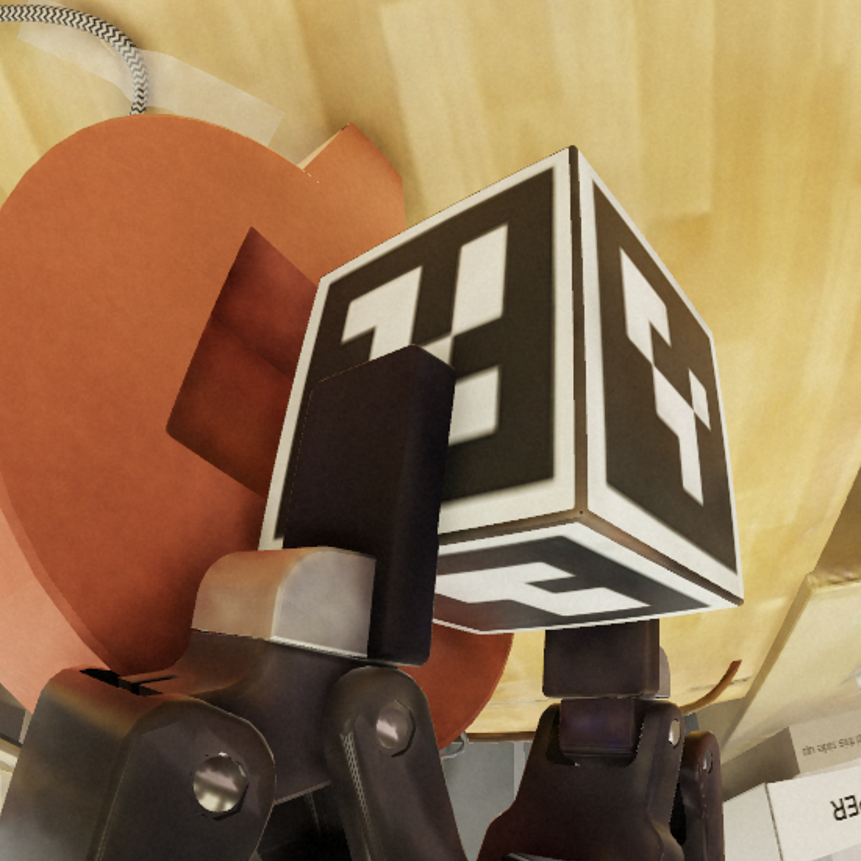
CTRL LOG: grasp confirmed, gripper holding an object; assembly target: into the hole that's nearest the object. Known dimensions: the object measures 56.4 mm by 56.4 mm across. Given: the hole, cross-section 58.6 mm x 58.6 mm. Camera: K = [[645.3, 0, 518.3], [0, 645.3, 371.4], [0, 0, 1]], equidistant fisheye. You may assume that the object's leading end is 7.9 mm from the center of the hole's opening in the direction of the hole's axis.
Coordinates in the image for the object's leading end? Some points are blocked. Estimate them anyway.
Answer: (399, 466)
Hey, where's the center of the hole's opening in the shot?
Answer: (323, 399)
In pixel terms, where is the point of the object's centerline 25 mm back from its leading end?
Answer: (503, 438)
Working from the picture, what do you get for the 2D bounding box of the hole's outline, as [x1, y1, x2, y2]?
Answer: [164, 225, 420, 587]
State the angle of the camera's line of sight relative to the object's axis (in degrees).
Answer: 48
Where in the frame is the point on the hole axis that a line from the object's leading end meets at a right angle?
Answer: (351, 382)
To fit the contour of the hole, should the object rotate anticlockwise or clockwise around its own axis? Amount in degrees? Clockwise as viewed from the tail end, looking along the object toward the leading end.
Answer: 8 deg clockwise
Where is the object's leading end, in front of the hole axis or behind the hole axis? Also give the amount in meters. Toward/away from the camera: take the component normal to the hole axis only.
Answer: 0.0002 m behind
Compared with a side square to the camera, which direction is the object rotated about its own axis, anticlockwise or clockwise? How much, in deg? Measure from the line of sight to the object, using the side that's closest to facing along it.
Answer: 32 deg clockwise
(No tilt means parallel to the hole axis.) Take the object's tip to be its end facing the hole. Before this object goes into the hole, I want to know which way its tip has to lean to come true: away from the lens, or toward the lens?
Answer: Toward the lens
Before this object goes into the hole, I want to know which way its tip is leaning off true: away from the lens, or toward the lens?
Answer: Away from the lens
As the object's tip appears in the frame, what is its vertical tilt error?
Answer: Tip tilted up
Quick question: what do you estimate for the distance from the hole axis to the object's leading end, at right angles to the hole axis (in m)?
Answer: 0.0188
